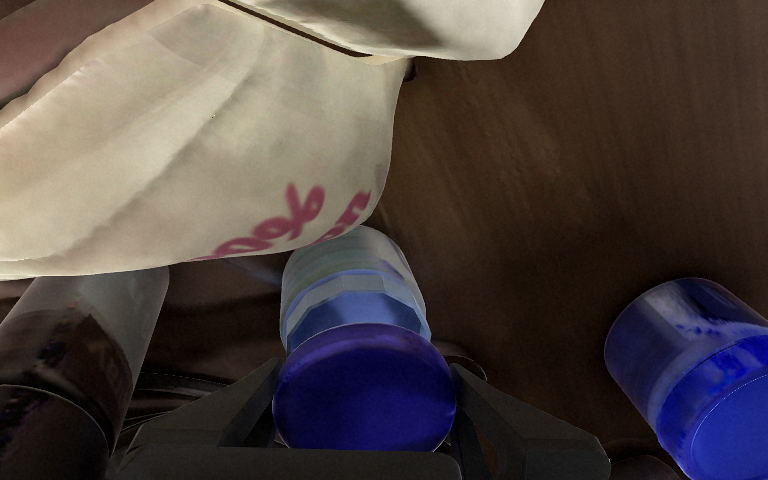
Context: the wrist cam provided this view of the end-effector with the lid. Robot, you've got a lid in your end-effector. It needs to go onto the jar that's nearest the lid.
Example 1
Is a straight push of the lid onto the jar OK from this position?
Not yet. Swing the lid's rear end 6° right and 2° to the far side, pivoting on its leading end. Move the lid 4 mm to the near side. Then push it straight on.
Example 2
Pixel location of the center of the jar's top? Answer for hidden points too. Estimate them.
[359, 350]
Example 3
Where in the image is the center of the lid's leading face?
[366, 388]
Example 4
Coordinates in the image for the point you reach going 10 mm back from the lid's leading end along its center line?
[366, 409]
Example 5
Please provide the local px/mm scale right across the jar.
2.8
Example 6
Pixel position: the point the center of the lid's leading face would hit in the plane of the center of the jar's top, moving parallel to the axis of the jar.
[360, 358]
